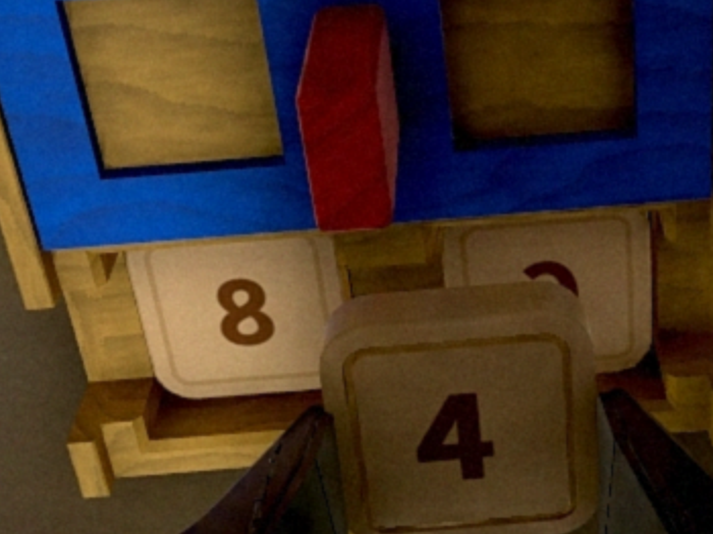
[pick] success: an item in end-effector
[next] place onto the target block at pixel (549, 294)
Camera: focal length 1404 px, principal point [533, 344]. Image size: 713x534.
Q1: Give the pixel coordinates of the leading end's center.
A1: [463, 400]
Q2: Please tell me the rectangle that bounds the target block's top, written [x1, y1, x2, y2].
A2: [435, 193, 654, 387]
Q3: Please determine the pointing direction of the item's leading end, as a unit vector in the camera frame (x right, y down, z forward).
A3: [-0.06, -0.48, 0.87]
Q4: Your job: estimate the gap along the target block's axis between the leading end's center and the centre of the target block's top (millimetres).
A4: 38.9 mm
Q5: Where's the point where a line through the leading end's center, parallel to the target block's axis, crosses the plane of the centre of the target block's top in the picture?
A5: [459, 229]
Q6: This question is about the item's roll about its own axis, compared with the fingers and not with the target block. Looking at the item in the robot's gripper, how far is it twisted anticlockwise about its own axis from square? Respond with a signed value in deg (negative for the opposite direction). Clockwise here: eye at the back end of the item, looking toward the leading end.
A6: +2.0
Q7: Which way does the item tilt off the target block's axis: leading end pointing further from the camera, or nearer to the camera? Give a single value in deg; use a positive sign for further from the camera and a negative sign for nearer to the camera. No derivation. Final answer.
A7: +4.2
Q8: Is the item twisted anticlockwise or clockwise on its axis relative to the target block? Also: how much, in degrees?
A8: clockwise, 0.3°
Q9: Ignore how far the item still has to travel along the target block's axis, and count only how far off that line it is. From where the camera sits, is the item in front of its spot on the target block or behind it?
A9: in front
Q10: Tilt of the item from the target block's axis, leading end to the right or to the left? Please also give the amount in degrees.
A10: left, 0.6°
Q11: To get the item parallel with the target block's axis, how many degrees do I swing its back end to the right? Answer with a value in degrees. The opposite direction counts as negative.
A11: -0.6
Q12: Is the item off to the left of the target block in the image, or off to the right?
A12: It's off to the left.
